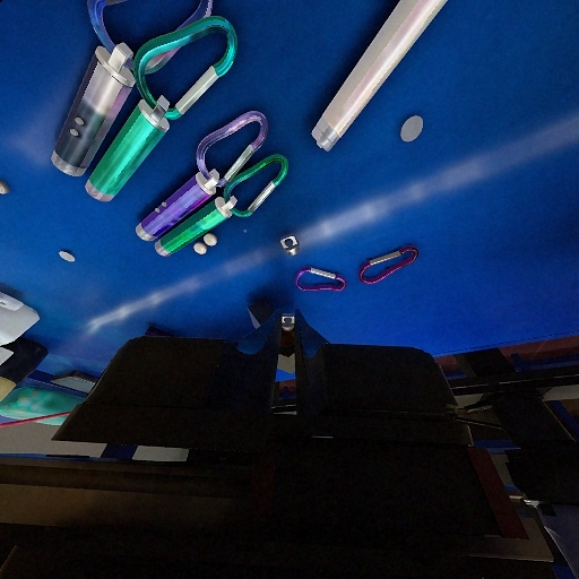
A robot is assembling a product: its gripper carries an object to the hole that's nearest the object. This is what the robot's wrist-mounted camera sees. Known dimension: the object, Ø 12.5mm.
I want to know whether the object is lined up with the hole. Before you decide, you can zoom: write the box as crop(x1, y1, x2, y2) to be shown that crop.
crop(230, 270, 350, 390)
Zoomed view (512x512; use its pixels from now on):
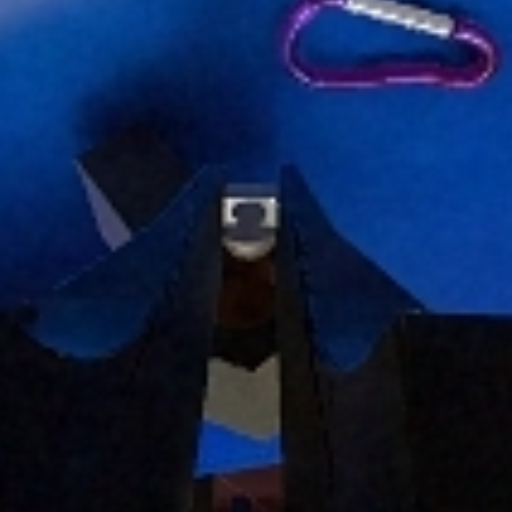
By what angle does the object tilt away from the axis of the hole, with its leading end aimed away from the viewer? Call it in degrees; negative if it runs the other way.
-4.8
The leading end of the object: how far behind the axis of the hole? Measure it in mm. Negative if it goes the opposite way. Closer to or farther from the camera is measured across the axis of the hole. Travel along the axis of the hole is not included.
+6.9
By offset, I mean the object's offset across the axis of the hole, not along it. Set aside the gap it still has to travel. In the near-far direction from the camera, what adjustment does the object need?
Move it nearer the camera.
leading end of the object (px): (249, 239)
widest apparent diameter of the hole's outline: 80 px
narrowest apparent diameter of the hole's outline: 69 px
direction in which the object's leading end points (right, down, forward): [-0.01, 0.78, 0.63]
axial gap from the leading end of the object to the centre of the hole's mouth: 5.2 mm
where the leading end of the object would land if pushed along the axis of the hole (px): (251, 254)
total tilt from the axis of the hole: 7.5°
